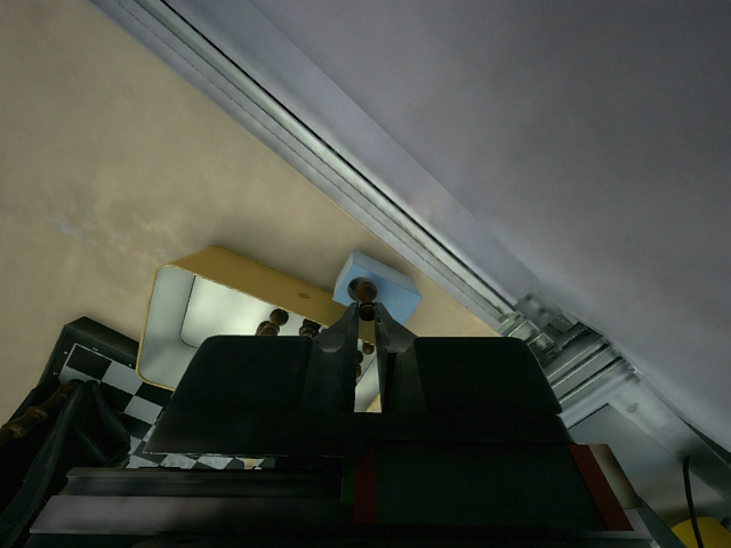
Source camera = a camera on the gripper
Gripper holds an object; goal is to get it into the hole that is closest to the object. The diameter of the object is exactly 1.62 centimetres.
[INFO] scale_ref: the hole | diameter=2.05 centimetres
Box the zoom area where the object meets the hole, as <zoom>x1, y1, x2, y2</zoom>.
<zoom>310, 240, 430, 360</zoom>
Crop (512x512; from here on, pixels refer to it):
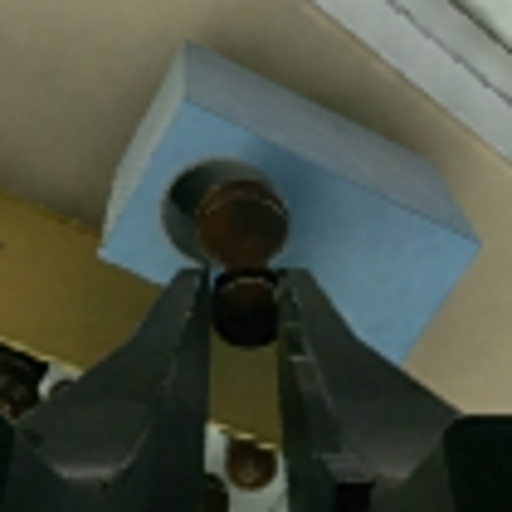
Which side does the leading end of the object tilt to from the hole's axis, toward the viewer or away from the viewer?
Toward
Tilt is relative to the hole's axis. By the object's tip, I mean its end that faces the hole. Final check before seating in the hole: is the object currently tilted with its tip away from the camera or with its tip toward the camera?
It is tilted with its tip 18° toward the camera.
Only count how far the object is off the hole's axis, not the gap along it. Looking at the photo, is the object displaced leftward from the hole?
No
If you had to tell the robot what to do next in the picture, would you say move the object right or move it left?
I'd say move it left.
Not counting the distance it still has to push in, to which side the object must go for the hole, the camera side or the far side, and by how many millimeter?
To the far side, 2.0 mm.
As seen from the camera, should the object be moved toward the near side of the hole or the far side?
far
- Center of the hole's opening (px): (219, 214)
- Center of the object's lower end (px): (242, 210)
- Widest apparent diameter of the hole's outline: 115 px
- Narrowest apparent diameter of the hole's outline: 104 px
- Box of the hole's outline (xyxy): [161, 160, 276, 265]
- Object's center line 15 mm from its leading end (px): (246, 273)
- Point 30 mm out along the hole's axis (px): (223, 300)
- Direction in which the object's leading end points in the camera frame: [-0.05, -0.63, 0.77]
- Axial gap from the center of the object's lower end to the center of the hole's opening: 3.4 mm
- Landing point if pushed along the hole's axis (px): (241, 202)
